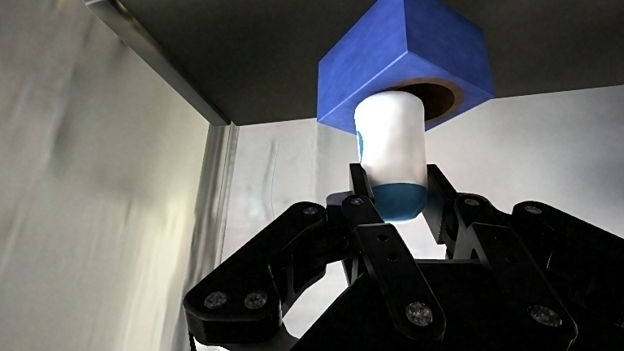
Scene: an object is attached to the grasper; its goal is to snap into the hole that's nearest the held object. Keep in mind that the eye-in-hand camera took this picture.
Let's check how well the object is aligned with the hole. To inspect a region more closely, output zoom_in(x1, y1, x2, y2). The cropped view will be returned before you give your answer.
zoom_in(260, 40, 520, 300)
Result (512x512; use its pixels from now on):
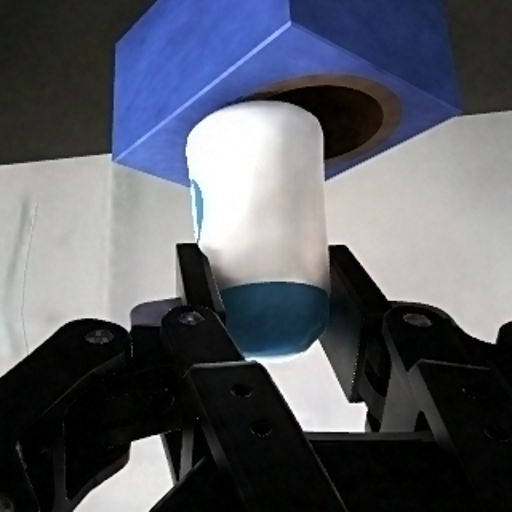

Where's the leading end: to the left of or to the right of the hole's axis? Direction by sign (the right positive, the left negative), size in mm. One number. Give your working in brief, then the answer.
Leading end at (252, 133), hole at (307, 128)
Gap along the axis ≈ 2.0 mm
Pushed straight in, it lands at (252, 127)
Its miss has a component of 55.4 px to the left
Scale that way ≈ 3.98 px/mm
Offset = 55.4 / 3.98 = 13.9 mm
So: -13.9
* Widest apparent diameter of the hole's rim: 149 px
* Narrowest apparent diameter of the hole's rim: 75 px
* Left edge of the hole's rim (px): (236, 136)
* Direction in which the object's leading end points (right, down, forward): [0.01, -0.94, 0.35]
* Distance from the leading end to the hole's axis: 14.4 mm
